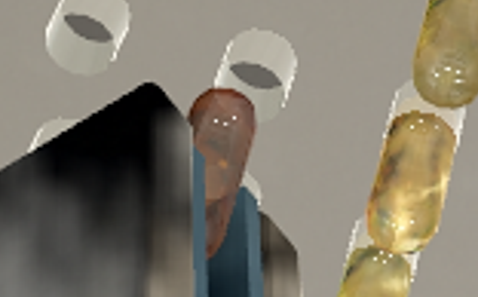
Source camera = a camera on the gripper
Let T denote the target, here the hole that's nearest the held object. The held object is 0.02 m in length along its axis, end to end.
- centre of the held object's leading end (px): (229, 97)
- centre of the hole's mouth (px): (249, 92)
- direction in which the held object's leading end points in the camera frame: [0.22, -0.72, 0.66]
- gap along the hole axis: 0.2 cm
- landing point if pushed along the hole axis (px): (233, 86)
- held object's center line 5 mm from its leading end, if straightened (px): (217, 130)
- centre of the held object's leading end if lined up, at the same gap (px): (245, 104)

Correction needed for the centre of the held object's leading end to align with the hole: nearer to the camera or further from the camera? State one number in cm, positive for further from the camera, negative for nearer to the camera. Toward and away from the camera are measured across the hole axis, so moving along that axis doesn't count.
0.0

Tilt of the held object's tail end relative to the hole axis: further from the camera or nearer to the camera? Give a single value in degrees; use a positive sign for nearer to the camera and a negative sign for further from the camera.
-9

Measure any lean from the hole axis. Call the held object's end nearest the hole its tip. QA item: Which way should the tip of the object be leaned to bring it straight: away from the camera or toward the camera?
The tip should be leaned 9° away from the camera.
